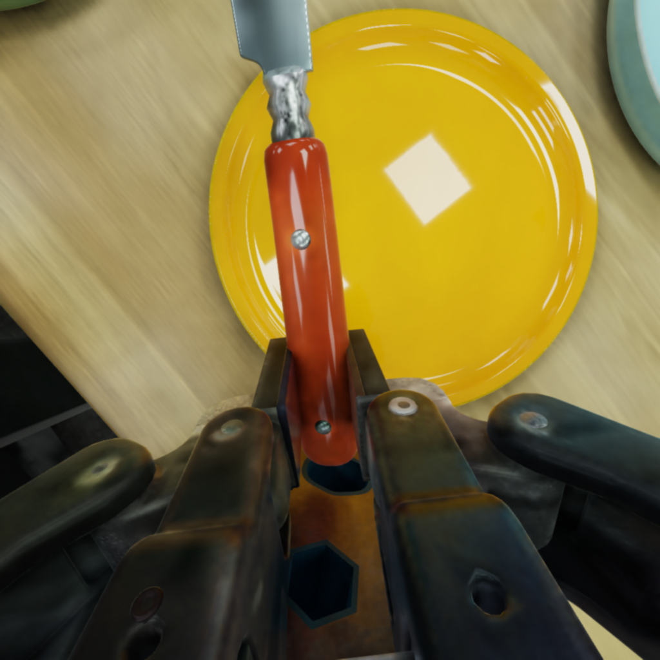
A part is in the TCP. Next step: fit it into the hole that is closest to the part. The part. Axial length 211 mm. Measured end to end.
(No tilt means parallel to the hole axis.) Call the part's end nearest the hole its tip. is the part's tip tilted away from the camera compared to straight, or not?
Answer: yes
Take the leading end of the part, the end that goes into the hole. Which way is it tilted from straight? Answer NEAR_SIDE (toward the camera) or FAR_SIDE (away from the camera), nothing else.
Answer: FAR_SIDE
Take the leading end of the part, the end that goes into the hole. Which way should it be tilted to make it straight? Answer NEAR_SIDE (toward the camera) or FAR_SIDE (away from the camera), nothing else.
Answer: NEAR_SIDE
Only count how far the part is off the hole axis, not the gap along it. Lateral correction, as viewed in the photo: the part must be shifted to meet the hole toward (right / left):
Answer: Right
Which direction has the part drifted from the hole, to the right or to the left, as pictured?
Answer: It has drifted to the left.
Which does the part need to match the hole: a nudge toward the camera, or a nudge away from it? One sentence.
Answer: It needs a nudge away from the camera.
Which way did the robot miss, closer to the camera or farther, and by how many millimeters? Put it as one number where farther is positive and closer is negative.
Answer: -3 mm
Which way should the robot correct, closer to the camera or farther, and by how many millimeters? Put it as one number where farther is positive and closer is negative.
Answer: +3 mm
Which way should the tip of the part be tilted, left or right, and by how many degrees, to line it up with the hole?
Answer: Left, 13 degrees
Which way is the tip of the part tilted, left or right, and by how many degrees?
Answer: Right, 13 degrees
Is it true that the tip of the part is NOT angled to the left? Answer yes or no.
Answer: yes
